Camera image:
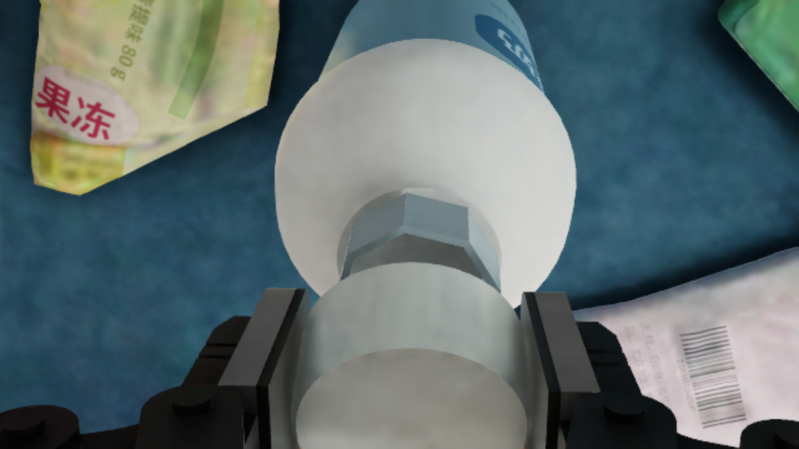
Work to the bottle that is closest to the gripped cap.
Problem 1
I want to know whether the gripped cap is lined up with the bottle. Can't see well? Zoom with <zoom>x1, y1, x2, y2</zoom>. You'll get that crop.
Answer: <zoom>260, 89, 620, 449</zoom>
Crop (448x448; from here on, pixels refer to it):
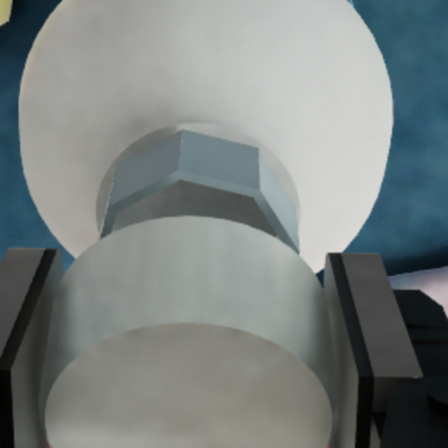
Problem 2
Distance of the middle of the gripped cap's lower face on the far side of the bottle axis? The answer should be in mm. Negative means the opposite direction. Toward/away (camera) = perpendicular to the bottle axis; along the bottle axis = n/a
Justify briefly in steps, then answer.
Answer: Leading end at [190, 322], bottle at [194, 263]
Gap along the axis ≈ 17.7 mm
Pushed straight on, it lands at [194, 253]
Its miss has a component of 10.3 px closer to the camera
Scale that way ≈ 5.96 px/mm
Offset = 10.3 / 5.96 = 1.7 mm
Answer: -1.7
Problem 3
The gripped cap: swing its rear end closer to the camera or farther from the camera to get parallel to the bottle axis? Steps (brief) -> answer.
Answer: If it were straight, the gripped cap would be seen about 34° from end-on
It's seen about 45° from end-on
Its rear end leans 45 - 34 = 11° farther from the camera, so its leading end points closer to the camera
Answer: Closer
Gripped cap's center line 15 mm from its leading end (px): [188, 410]
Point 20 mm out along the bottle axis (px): [189, 343]
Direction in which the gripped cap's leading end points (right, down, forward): [0.02, -0.60, 0.80]
